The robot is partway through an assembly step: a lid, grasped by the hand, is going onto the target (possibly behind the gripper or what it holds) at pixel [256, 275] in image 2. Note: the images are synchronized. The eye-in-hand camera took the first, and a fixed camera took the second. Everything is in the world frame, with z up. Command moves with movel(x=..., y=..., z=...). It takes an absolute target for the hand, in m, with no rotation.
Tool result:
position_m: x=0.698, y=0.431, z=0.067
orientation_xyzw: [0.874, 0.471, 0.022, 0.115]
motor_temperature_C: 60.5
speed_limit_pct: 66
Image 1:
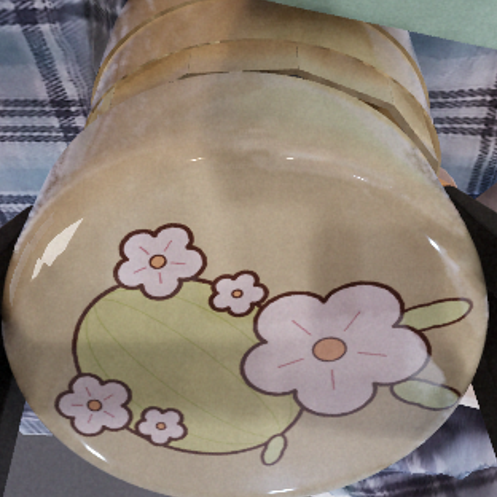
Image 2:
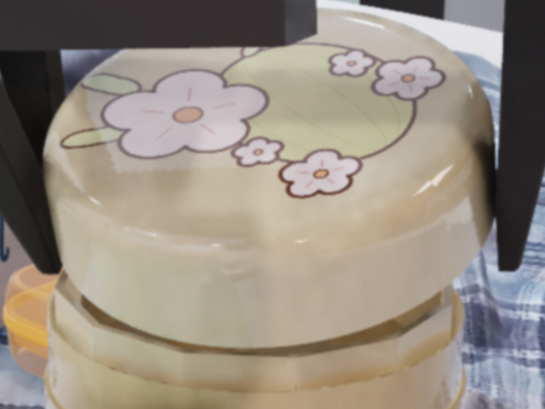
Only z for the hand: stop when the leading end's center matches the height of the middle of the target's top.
movel(x=0.698, y=0.431, z=0.054)
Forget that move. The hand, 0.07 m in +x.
movel(x=0.768, y=0.431, z=0.067)
